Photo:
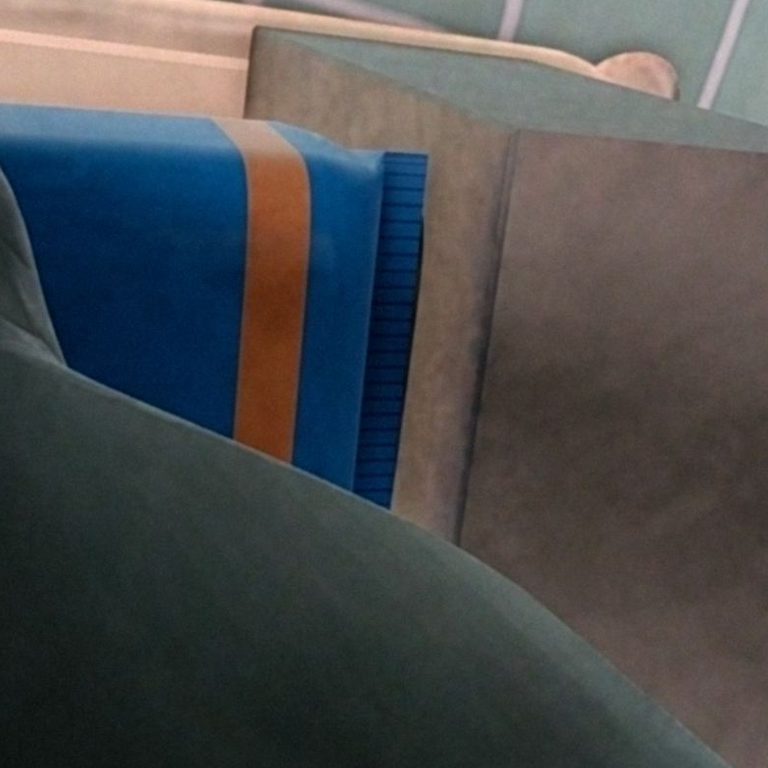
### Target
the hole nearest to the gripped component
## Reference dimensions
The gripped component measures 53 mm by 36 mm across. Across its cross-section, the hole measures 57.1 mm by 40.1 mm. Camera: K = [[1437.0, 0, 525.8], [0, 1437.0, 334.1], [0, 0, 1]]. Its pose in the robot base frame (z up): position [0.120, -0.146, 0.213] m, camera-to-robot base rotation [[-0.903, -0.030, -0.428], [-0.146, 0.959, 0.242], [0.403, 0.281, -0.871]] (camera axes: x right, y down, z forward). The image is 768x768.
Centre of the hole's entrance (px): [356, 367]
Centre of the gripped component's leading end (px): [404, 366]
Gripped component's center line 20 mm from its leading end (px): [235, 364]
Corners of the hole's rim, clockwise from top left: [337, 140], [432, 193], [376, 619], [296, 502]
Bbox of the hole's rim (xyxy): [296, 140, 432, 619]
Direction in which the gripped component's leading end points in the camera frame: [0.93, 0.02, 0.37]
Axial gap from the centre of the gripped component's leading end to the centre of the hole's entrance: 4.3 mm
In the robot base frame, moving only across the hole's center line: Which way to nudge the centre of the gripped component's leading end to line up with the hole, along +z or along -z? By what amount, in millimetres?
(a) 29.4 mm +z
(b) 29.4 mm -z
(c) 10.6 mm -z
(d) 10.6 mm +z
b
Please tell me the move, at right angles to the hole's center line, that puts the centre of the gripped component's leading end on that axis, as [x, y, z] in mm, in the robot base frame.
[0.0, 9.3, -29.4]
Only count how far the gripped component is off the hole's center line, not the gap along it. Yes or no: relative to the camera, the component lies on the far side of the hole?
No
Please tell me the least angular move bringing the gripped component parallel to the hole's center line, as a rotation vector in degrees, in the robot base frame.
[0, -3, -2]
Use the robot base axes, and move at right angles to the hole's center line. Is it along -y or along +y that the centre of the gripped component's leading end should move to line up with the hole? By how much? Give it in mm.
9.3 mm +y
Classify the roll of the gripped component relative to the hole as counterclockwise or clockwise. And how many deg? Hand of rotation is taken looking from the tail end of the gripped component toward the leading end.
0.9° clockwise
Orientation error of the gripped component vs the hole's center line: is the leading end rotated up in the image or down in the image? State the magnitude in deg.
0.7° up
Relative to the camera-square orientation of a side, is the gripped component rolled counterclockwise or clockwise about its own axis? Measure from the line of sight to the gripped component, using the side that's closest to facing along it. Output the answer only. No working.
Clockwise
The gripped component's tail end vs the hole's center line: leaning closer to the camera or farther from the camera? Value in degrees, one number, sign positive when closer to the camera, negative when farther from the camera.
-3.5
